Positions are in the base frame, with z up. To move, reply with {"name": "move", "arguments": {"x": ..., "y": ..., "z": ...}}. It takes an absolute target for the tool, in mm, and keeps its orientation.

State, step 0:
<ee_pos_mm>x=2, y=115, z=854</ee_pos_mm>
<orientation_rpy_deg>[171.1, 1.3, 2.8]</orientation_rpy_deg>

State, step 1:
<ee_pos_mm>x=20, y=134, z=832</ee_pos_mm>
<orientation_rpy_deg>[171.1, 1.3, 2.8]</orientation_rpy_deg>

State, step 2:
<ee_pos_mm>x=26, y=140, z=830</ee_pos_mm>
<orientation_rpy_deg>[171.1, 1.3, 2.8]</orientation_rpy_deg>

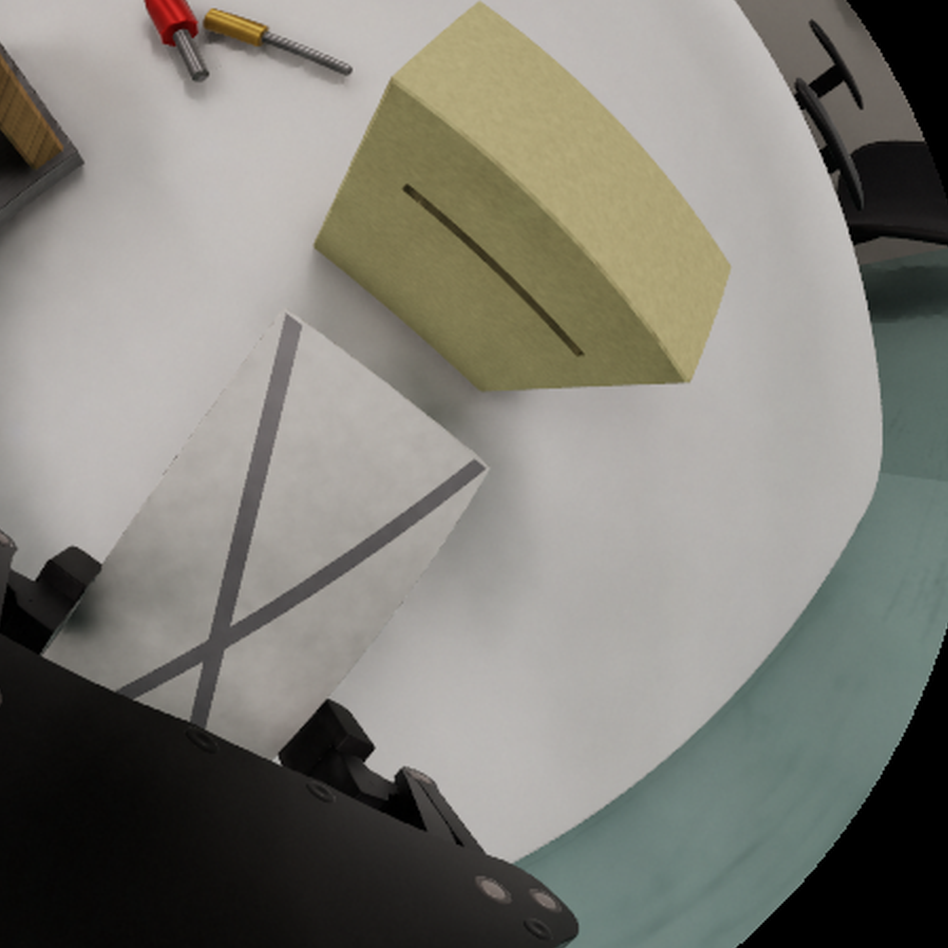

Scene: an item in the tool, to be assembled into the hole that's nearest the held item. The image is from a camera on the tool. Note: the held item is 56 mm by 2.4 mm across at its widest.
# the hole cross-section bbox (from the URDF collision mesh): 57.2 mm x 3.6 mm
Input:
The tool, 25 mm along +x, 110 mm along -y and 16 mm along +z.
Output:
{"name": "move", "arguments": {"x": 51, "y": 30, "z": 846}}
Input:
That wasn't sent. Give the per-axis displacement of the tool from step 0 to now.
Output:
x=24, y=25, z=-24
